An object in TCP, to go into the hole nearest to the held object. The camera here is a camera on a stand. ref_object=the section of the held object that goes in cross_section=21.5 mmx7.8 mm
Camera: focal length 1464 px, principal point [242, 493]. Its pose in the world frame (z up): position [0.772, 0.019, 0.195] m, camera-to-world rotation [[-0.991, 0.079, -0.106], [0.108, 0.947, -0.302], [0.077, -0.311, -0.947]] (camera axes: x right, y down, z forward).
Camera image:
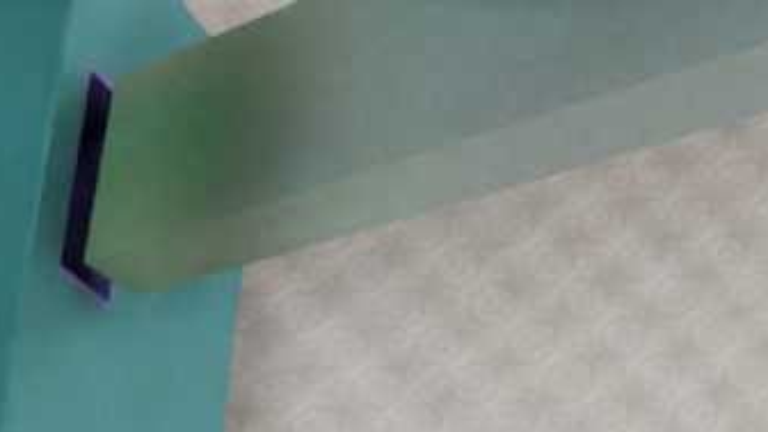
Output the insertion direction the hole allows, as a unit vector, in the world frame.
[0.82, -0.18, -0.54]
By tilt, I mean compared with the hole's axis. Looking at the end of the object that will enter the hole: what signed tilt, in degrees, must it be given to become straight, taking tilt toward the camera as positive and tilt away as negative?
8°
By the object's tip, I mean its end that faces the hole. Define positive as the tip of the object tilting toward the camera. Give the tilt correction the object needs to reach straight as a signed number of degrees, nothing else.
8
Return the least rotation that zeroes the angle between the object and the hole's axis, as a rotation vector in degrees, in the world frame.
[-2, -10, -1]
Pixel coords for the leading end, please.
[125, 186]
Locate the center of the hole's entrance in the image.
[99, 185]
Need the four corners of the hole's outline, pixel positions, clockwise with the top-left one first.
[91, 69], [135, 114], [108, 302], [60, 264]
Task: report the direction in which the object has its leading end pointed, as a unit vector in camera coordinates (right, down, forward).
[-0.78, 0.13, 0.61]
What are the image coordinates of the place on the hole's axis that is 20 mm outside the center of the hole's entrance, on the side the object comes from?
[273, 150]
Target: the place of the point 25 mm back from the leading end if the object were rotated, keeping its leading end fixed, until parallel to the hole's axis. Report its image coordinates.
[349, 141]
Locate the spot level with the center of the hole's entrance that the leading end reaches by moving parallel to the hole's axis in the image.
[104, 190]
